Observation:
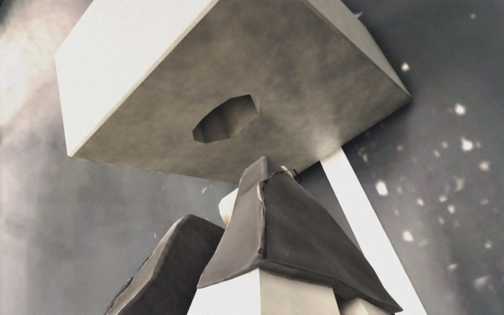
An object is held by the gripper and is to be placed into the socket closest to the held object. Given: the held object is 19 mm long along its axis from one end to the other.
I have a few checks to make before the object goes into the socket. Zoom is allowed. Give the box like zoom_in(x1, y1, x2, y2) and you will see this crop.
zoom_in(190, 60, 360, 230)
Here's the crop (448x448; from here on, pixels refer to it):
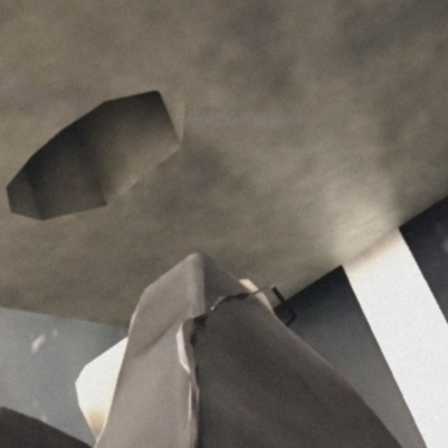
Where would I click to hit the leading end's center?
(156, 325)
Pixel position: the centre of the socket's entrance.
(97, 160)
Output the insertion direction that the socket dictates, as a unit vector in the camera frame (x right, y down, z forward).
[-0.32, -0.84, 0.44]
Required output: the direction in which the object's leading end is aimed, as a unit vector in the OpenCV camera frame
[-0.44, -0.85, 0.28]
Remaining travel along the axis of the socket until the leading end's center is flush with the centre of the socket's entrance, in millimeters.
16 mm
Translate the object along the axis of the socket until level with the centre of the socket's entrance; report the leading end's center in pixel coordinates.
(97, 161)
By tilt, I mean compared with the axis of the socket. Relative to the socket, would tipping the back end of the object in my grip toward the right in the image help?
No
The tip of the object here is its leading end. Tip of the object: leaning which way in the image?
Left
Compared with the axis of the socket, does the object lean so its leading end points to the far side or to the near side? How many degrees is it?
Near side, 9°
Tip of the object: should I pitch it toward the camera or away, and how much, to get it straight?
Away, 9°
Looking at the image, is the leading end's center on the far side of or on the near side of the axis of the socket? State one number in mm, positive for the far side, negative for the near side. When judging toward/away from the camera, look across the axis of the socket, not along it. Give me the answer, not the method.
0
